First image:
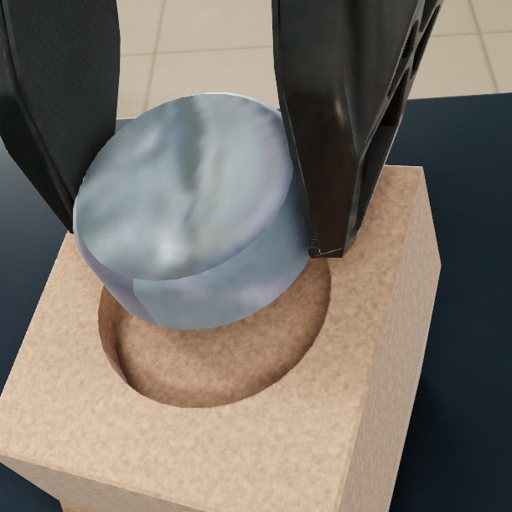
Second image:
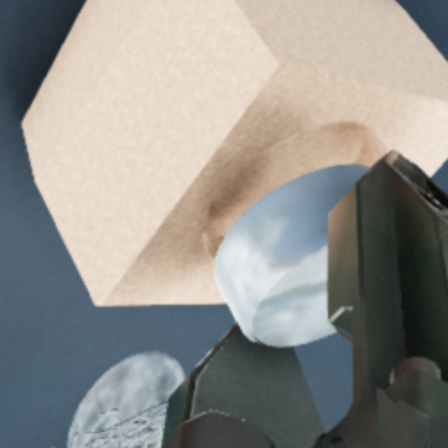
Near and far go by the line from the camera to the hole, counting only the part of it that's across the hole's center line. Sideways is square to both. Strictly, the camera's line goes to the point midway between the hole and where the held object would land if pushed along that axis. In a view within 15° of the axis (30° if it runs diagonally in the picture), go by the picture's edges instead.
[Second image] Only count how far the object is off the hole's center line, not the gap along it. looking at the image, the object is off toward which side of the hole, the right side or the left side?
the left side

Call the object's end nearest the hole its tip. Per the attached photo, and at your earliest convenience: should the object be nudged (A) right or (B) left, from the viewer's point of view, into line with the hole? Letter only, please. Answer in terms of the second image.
A

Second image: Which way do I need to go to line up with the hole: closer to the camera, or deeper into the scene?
Deeper into the scene.

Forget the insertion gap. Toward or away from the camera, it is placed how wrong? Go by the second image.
Too much toward the camera

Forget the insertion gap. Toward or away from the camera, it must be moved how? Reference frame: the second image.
Away from the camera
